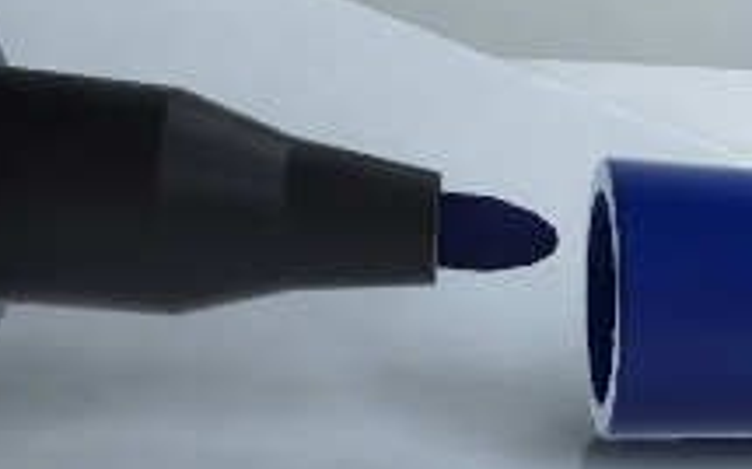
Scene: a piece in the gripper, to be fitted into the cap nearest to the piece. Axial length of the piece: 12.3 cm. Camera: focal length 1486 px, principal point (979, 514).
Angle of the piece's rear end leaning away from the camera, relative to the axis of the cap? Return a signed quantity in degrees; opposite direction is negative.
4
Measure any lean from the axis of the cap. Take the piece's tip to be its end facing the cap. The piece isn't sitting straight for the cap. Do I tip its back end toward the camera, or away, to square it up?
Toward
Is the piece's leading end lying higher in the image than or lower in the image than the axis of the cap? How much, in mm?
Higher, 3.5 mm
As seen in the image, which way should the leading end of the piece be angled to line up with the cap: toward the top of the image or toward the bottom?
top
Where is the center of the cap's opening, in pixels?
(600, 298)
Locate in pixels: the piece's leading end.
(559, 241)
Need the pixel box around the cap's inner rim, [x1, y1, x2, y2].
[586, 189, 615, 406]
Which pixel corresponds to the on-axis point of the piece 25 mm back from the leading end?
(100, 195)
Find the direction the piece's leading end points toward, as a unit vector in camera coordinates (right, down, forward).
[0.95, 0.05, 0.31]
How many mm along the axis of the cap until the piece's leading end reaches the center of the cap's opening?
2.7 mm
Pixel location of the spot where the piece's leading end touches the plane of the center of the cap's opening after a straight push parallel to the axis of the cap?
(603, 243)
